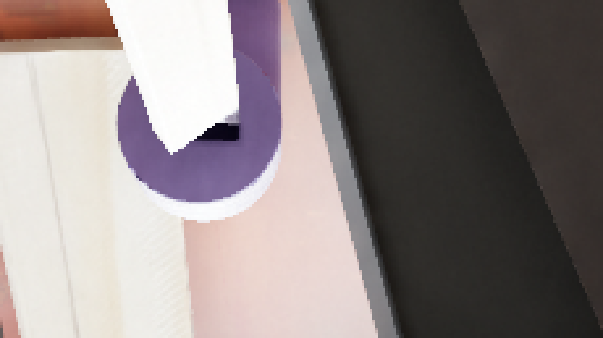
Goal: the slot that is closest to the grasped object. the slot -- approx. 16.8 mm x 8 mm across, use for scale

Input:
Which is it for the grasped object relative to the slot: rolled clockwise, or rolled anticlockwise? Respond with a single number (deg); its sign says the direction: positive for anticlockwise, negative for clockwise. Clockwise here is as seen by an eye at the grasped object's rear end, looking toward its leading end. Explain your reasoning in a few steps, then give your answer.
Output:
Across its leading end, its midline runs from (162, 141) to (230, 93)
Matched to the slot, that would run from (154, 116) to (238, 118)
So it's rolled about 37° anticlockwise
Answer: 37
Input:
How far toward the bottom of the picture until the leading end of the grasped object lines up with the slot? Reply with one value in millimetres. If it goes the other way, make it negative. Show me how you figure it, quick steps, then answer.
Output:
Leading end at (196, 117), slot at (198, 121)
Gap along the axis ≈ 27.8 mm
Pushed straight in, it lands at (203, 144)
Its miss has a component of 23.1 px toward the bottom of the picture
Scale that way ≈ 4.84 px/mm
Offset = 23.1 / 4.84 = 4.8 mm
Answer: -4.8
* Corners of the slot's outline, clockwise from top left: (158, 101), (240, 103), (239, 141), (156, 139)
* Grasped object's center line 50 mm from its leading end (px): (180, 57)
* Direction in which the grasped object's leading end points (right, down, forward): [0.06, 0.25, 0.97]
